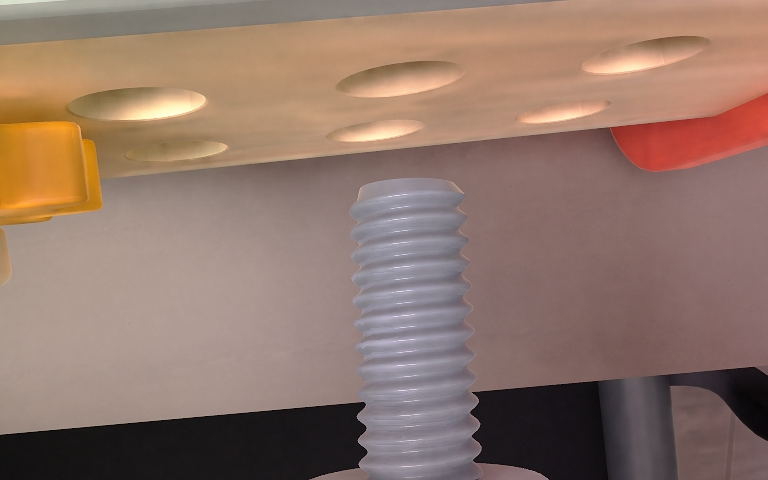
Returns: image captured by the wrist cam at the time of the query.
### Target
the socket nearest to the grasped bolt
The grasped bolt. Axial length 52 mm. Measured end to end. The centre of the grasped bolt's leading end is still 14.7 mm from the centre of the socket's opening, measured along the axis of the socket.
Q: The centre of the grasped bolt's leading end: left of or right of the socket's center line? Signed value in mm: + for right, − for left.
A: -0.5

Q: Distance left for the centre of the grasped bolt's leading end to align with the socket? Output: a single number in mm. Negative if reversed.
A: -0.5

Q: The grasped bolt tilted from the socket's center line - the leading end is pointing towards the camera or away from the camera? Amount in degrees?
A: 4° away

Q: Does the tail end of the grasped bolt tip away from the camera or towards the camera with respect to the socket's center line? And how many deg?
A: 4° towards

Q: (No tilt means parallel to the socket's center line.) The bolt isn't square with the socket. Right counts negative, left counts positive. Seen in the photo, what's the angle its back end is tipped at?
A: 4°

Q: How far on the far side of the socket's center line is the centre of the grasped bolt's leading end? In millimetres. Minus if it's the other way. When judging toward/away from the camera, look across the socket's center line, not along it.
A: -0.3

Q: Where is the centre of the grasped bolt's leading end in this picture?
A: [410, 187]

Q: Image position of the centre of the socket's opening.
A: [400, 79]

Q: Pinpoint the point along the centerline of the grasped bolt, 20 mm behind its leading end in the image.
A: [417, 336]

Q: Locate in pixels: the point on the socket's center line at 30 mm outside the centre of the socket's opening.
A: [428, 299]

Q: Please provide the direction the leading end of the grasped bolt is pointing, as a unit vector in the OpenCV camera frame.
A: [-0.04, -0.99, 0.13]

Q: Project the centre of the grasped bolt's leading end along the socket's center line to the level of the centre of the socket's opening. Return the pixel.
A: [396, 79]

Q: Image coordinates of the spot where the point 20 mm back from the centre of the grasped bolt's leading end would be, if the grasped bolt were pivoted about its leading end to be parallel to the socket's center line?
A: [429, 335]
